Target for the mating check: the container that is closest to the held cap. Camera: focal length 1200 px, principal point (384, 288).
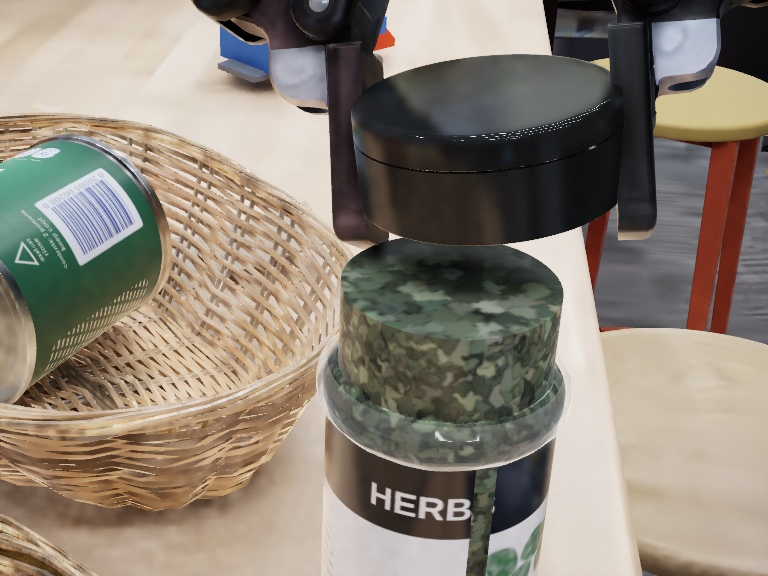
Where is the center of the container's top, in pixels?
(451, 283)
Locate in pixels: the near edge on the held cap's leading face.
(488, 246)
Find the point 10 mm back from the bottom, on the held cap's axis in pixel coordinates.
(488, 141)
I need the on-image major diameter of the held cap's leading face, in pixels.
264 px
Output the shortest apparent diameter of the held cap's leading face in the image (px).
100 px
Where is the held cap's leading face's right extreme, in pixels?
(625, 182)
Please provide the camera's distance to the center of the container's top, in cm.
22.3 cm
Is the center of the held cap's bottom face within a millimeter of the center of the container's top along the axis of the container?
No
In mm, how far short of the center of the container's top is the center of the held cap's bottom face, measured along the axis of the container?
14 mm
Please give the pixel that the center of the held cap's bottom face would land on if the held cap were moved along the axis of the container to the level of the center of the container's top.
(486, 254)
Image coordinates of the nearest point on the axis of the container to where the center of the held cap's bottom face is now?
(457, 216)
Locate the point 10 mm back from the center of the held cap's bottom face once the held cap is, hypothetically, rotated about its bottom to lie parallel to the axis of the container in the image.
(497, 141)
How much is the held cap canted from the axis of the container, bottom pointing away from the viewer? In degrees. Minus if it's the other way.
-1
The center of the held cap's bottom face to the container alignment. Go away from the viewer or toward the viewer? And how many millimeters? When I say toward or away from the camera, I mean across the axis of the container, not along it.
Toward, 13 mm
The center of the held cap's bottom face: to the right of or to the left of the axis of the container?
Right
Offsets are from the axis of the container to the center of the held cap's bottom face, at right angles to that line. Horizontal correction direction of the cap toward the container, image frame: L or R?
L
